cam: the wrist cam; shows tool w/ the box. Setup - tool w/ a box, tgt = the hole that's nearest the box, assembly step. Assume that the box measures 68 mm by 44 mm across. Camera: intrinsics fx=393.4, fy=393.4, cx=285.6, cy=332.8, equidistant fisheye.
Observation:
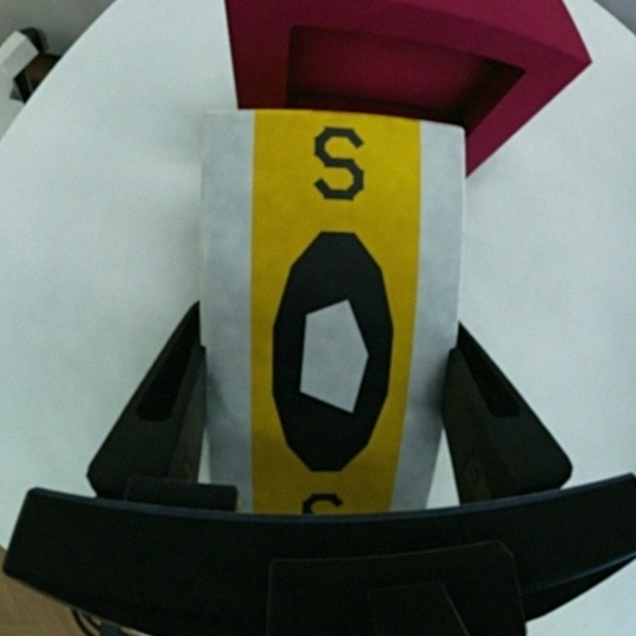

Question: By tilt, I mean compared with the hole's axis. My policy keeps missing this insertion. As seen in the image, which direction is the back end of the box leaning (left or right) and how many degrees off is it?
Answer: Left, 3.0 degrees

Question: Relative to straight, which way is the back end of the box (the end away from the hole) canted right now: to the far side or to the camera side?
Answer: Far side

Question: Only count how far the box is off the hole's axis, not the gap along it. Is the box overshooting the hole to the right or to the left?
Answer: left

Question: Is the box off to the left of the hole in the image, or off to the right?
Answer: It's off to the left.

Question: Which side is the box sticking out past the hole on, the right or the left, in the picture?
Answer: left
